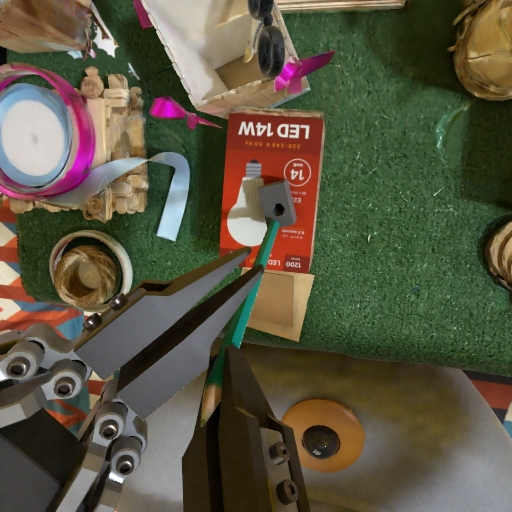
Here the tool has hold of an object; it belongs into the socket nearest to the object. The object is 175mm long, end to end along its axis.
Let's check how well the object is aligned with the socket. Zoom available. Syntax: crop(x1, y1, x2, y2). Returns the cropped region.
crop(230, 160, 330, 260)
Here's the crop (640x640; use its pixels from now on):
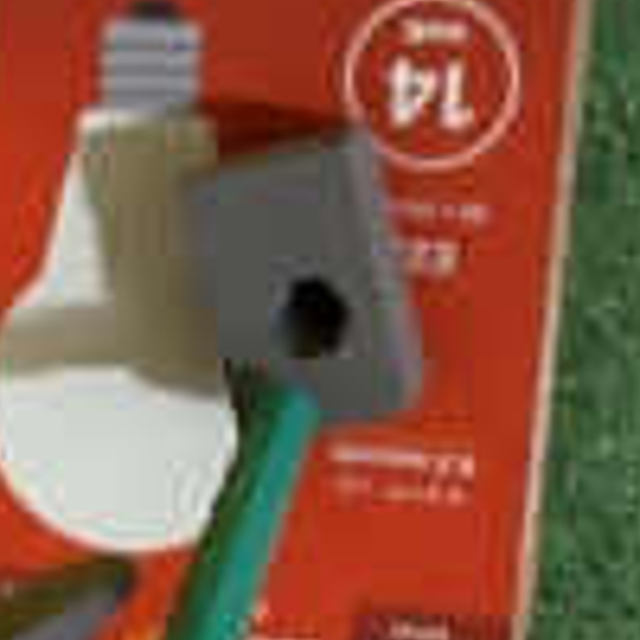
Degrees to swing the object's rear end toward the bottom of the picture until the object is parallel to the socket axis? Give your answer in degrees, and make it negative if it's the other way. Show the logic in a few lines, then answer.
Leading end at [283, 414]
50 mm back along its center line: [214, 606]
If it were straight, that would be at [209, 512]
The difference has a component of 95.7 px toward the bottom of the picture
At about 10.76 px/mm, that's 95.7 / 10.76 = 8.9 mm
Its rear end leans asin(8.9 / 50) = 10° that way, so its leading end points toward the top of the picture
Answer: -10
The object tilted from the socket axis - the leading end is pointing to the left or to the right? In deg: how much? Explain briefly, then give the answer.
Leading end at [283, 414]
50 mm back along its center line: [214, 606]
If it were straight, that would be at [209, 512]
The difference has a component of 3.7 px to the right
At about 10.93 px/mm, that's 3.7 / 10.93 = 0.3 mm
Its rear end leans asin(0.3 / 50) = 0° that way
Answer: 0°
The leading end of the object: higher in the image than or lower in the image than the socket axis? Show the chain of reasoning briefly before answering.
Leading end at [283, 414], socket at [307, 318]
Gap along the axis ≈ 7.3 mm
Pushed straight in, it lands at [292, 402]
Its miss has a component of 84.6 px toward the bottom of the picture
Scale that way ≈ 8.97 px/mm
Offset = 84.6 / 8.97 = 9.4 mm
Answer: lower
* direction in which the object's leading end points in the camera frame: [0.17, -0.42, 0.89]
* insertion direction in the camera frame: [0.18, -0.25, 0.95]
